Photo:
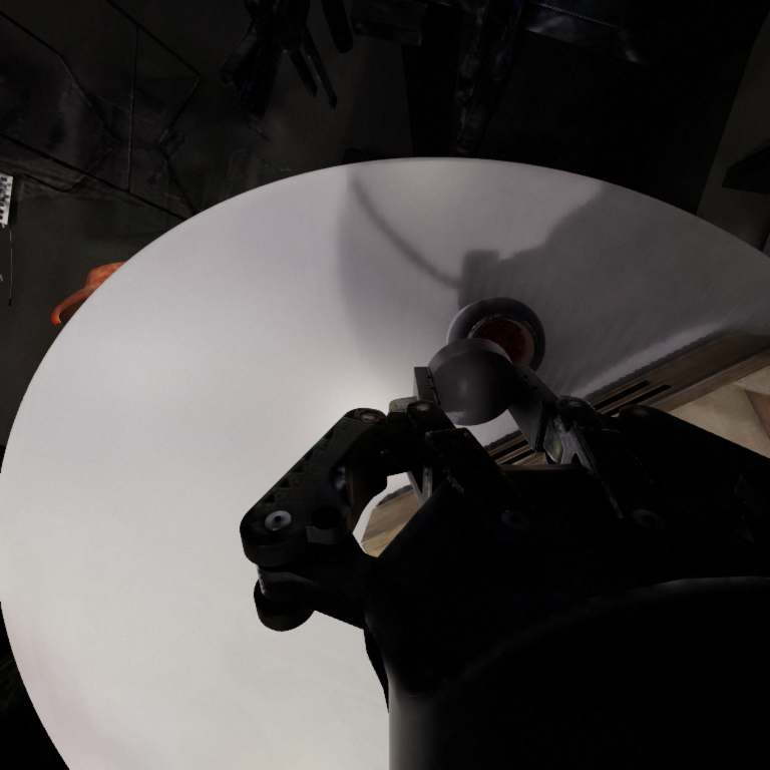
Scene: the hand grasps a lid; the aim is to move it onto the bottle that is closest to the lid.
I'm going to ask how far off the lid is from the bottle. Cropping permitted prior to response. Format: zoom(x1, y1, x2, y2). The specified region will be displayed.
zoom(340, 240, 620, 520)
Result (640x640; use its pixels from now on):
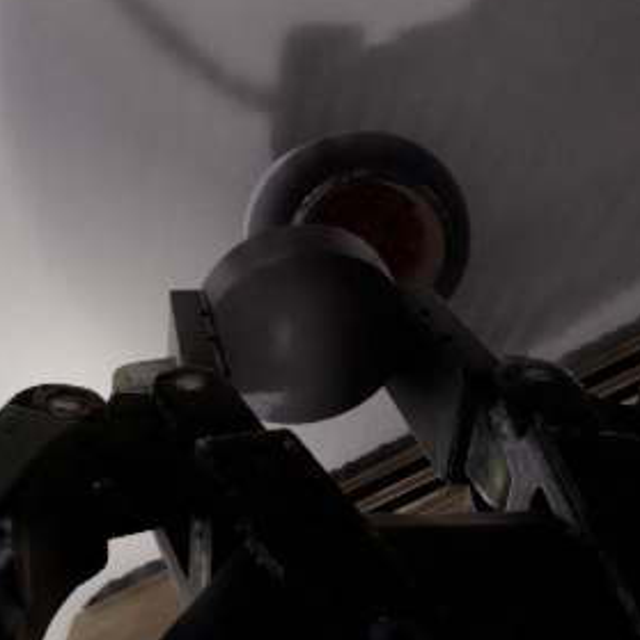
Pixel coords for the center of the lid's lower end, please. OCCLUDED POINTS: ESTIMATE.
(292, 314)
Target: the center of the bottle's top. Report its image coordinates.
(373, 250)
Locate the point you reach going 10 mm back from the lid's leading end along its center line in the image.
(303, 341)
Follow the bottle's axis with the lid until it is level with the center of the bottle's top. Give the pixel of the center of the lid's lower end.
(284, 294)
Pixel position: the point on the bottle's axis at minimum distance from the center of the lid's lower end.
(396, 263)
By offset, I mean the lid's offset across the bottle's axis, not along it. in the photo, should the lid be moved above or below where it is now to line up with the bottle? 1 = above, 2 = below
1
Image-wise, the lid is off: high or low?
Low
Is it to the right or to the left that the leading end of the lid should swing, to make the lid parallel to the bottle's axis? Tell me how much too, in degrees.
8 degrees right
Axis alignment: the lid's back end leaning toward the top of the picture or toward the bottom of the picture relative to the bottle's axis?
down
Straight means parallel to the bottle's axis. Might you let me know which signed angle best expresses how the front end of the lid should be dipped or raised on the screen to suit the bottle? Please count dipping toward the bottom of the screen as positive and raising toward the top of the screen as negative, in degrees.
+22°
